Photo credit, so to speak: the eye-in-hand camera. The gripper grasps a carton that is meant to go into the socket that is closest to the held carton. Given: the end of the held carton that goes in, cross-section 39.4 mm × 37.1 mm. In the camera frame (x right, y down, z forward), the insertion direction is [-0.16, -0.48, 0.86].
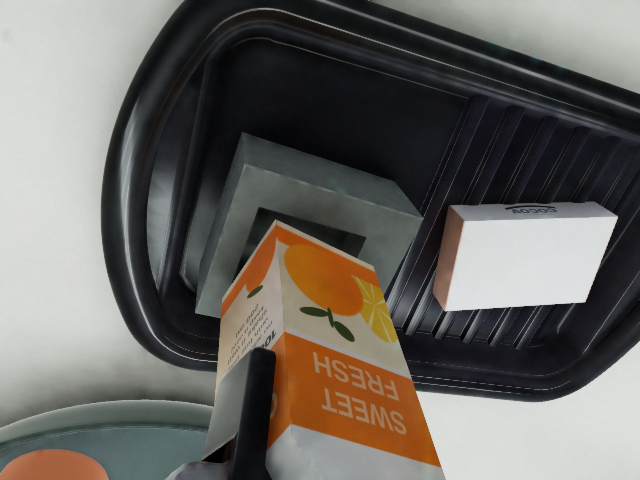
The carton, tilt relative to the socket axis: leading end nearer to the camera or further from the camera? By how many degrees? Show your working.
If it were straight, the carton would be seen about 35° from end-on
It's seen about 39° from end-on
Its back end leans 39 - 35 = 4° further from the camera, so its leading end points nearer to the camera
Answer: 4° nearer
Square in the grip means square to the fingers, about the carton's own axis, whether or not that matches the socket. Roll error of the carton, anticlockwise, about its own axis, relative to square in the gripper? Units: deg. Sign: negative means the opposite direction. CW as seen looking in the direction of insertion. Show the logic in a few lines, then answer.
Across its leading end, its midline runs from [247, 260] to [343, 302]
Square in the fingers, that would run from [246, 261] to [344, 301]
So it's rolled about 1° clockwise
Answer: -1
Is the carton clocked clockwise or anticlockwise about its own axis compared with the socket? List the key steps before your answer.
Across its leading end, its midline runs from [247, 260] to [343, 302]
Matched to the socket, that would run from [242, 269] to [348, 294]
So it's rolled about 11° clockwise
Answer: clockwise
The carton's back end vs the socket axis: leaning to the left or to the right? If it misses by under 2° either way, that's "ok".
left
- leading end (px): [297, 282]
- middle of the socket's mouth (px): [296, 268]
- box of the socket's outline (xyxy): [225, 206, 367, 320]
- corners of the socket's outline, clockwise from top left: [258, 206], [367, 237], [327, 320], [225, 298]
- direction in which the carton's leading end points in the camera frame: [-0.12, -0.56, 0.82]
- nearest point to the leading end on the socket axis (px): [299, 280]
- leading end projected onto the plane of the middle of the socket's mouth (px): [294, 269]
